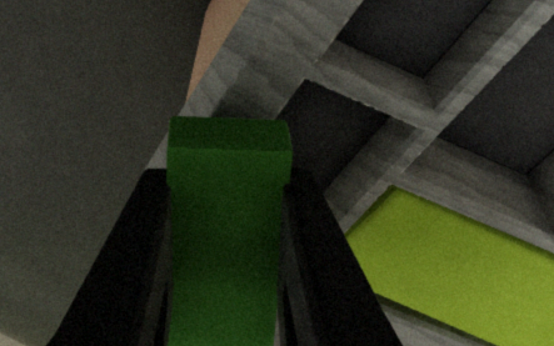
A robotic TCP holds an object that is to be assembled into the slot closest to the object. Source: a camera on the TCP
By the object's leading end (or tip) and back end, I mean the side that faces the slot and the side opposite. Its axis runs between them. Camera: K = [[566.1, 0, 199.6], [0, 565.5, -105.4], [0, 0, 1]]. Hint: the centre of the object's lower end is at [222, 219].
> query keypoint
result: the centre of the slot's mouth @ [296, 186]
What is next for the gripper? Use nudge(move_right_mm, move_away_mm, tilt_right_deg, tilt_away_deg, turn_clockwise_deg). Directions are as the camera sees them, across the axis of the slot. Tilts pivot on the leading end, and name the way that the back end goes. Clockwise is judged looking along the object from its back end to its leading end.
nudge(12.9, 0.3, -6, 8, 23)
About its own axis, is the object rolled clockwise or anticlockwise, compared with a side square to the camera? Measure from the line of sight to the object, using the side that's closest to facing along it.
clockwise
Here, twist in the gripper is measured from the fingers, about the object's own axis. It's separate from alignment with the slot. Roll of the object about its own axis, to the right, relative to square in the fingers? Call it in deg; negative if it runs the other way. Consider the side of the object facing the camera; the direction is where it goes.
2
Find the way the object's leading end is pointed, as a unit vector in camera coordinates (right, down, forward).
[0.01, -0.30, 0.95]
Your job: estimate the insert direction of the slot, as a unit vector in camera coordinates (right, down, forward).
[0.11, -0.43, 0.90]
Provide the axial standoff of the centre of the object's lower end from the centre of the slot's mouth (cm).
0.78
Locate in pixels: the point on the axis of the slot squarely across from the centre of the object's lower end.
[297, 226]
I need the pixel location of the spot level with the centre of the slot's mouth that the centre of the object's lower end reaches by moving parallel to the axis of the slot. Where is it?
[225, 179]
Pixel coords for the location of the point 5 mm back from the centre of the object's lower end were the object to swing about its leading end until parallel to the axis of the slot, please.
[220, 247]
